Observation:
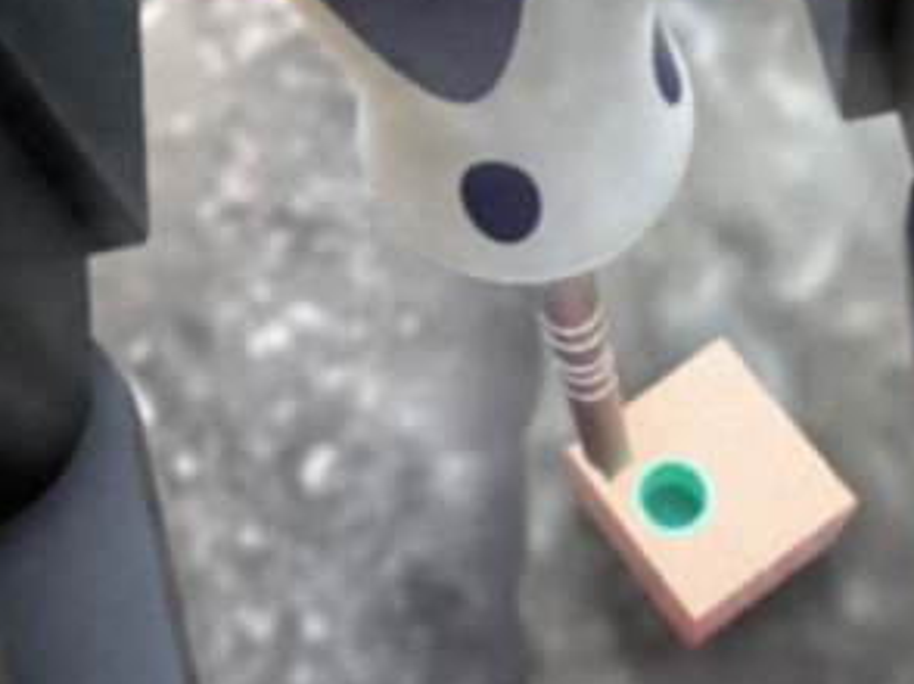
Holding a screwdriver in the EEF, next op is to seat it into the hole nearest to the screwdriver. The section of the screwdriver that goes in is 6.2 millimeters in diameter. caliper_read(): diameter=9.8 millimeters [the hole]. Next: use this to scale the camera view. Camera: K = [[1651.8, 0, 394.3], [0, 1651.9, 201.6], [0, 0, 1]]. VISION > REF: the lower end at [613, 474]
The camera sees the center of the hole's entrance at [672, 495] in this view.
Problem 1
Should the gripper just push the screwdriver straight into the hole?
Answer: Not yet. Swing the screwdriver's back end 2° right and 4° toward the bottom of the picture, pivoting on its lower end. Shift the screwdriver 8 mm right. Then slide it straight in.
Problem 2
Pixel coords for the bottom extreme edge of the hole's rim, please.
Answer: [674, 529]
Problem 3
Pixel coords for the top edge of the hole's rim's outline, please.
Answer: [671, 461]
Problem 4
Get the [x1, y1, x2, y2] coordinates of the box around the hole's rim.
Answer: [639, 462, 707, 528]
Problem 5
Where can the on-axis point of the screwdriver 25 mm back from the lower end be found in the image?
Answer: [600, 422]
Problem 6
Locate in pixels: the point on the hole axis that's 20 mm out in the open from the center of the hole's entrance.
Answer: [674, 469]
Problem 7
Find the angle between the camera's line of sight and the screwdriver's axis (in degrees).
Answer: 15
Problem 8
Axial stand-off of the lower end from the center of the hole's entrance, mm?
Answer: Unclear from nearly end-on: about 12 to 38 mm. A side view would help.
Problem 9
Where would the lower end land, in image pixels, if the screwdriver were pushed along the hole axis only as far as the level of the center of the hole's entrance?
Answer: [616, 498]
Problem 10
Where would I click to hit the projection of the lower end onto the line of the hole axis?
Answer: [674, 471]
